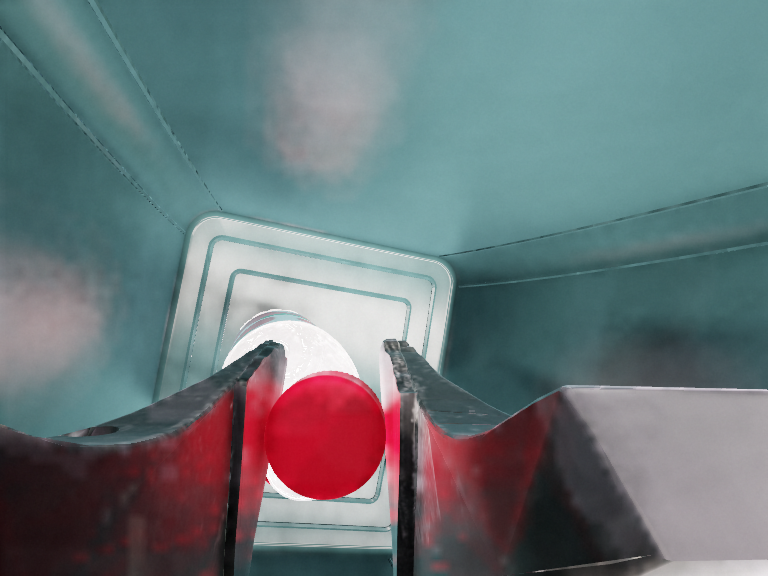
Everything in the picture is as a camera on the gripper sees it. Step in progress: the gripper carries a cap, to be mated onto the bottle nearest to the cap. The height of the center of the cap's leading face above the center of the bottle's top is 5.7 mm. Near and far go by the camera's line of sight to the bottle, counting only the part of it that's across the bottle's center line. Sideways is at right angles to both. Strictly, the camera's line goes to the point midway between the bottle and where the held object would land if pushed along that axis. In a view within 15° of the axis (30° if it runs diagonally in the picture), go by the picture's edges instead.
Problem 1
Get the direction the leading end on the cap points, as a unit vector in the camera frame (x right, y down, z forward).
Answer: [-0.02, 0.09, 1.00]
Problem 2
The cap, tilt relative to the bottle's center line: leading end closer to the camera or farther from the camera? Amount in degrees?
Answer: 10° farther
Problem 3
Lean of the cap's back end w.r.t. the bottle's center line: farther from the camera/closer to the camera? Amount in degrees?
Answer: 10° closer
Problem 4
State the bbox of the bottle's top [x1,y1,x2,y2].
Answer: [264, 416, 350, 501]
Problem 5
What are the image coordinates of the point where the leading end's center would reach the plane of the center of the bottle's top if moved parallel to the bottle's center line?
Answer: (326, 421)
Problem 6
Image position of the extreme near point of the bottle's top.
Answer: (292, 419)
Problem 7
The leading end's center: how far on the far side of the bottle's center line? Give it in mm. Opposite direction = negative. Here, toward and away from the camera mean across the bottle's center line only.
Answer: -8
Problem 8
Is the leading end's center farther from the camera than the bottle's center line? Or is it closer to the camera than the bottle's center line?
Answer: closer
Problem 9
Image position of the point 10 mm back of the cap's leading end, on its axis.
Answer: (326, 435)
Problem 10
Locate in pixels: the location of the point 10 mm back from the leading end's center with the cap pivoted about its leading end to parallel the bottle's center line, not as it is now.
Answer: (335, 438)
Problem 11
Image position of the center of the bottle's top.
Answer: (308, 459)
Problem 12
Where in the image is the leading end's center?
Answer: (329, 427)
